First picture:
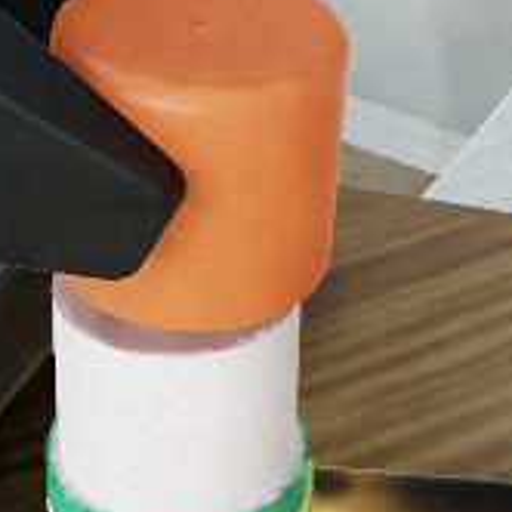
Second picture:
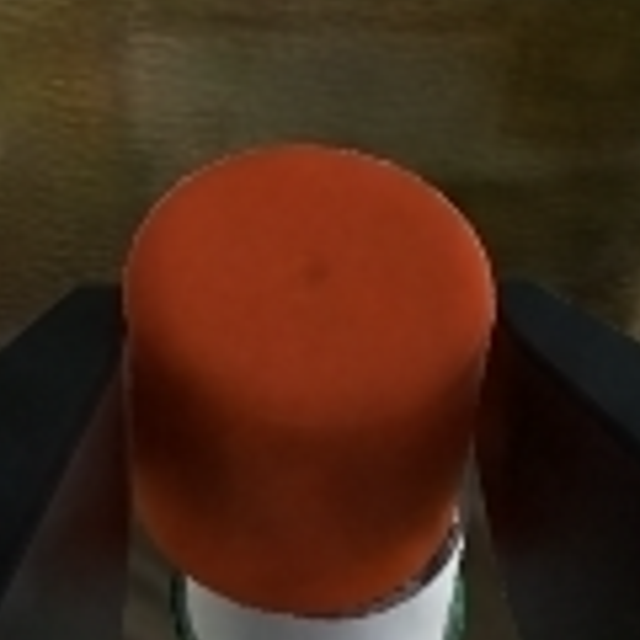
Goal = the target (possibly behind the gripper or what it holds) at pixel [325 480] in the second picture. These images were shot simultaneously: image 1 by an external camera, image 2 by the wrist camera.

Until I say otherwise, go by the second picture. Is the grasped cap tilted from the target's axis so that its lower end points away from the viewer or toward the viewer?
Toward

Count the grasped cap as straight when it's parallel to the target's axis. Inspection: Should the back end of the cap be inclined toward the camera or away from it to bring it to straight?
The back end should be inclined 3° toward the camera.

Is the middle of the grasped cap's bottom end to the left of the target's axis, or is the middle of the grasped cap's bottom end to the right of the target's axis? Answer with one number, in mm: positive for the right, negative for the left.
-2

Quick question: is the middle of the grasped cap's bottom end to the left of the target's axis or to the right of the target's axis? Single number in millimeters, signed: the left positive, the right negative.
2
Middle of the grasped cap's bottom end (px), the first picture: (191, 244)
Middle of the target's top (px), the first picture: (177, 280)
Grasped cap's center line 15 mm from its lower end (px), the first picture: (198, 105)
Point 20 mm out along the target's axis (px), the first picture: (176, 88)
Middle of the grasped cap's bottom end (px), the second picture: (295, 460)
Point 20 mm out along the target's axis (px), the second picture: (336, 336)
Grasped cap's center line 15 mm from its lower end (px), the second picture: (304, 343)
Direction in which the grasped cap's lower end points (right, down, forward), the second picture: [-0.02, 0.75, 0.67]
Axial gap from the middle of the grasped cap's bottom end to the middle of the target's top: 3 mm
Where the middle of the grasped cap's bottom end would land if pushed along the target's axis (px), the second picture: (294, 477)
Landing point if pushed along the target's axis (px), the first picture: (191, 267)
